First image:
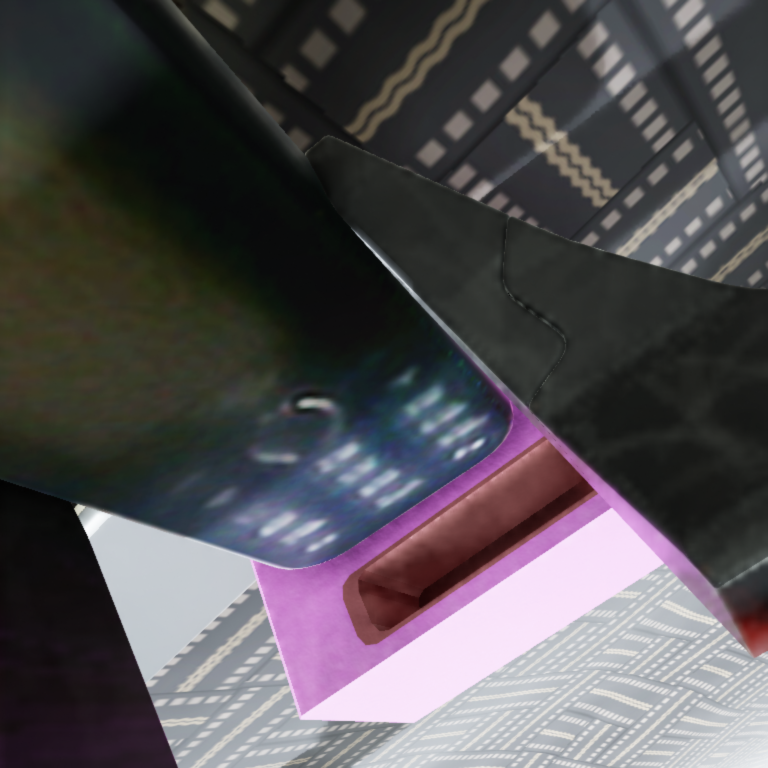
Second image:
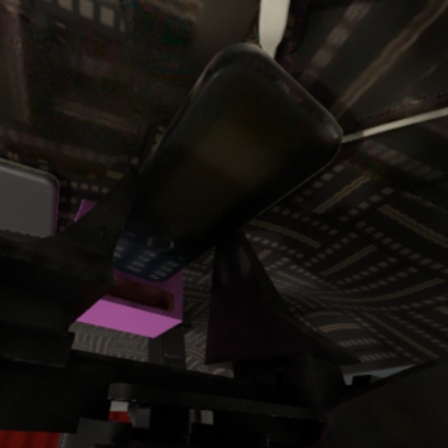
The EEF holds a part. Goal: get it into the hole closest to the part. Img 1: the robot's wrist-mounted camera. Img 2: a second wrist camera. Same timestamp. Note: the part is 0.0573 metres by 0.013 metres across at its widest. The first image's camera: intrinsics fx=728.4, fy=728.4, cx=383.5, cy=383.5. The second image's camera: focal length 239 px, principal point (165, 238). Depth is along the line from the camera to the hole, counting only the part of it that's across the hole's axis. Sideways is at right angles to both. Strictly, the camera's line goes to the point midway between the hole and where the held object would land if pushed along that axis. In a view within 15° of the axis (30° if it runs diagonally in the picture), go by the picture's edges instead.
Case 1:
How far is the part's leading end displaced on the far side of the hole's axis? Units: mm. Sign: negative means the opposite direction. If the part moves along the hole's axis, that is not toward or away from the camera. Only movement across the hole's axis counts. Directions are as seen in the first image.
17
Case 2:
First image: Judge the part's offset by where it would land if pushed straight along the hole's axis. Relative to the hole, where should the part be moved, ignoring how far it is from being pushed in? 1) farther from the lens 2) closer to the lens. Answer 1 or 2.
2
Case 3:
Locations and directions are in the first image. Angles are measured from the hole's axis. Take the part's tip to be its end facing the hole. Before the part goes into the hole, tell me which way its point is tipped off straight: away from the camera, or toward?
Away
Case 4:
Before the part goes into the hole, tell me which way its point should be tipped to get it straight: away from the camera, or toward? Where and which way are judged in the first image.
Toward
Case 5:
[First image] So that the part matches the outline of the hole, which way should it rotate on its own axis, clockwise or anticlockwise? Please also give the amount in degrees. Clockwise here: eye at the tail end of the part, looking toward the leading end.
Anticlockwise, 1°
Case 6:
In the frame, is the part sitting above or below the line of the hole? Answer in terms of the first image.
Above
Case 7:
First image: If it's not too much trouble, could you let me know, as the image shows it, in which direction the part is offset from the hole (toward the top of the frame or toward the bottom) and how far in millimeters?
Toward the top of the frame, 1 mm
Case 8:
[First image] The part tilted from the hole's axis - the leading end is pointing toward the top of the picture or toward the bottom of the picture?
Down
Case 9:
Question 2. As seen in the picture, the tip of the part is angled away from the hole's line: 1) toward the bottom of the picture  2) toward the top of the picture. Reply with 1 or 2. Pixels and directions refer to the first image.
1
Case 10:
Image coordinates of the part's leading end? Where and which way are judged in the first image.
(405, 485)
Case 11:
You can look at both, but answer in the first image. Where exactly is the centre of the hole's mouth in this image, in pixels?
(477, 528)
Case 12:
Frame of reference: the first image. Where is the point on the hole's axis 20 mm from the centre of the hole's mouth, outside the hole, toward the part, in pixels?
(429, 503)
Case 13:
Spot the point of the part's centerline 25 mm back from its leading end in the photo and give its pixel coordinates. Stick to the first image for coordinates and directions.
(344, 447)
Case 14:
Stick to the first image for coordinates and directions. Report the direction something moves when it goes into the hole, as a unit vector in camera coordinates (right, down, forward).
[0.52, 0.37, 0.77]
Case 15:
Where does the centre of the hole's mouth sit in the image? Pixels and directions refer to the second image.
(133, 291)
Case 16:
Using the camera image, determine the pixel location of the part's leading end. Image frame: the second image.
(127, 266)
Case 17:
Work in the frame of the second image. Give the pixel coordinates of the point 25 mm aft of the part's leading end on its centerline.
(143, 250)
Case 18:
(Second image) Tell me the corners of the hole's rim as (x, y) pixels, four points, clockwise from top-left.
(94, 270), (170, 293), (169, 310), (89, 289)
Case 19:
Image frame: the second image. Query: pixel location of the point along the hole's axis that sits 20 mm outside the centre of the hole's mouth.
(144, 279)
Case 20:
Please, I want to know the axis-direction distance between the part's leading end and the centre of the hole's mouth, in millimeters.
4 mm
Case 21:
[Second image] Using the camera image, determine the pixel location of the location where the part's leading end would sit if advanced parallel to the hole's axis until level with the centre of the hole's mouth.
(125, 269)
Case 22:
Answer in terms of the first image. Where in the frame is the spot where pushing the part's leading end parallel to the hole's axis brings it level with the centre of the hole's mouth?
(414, 490)
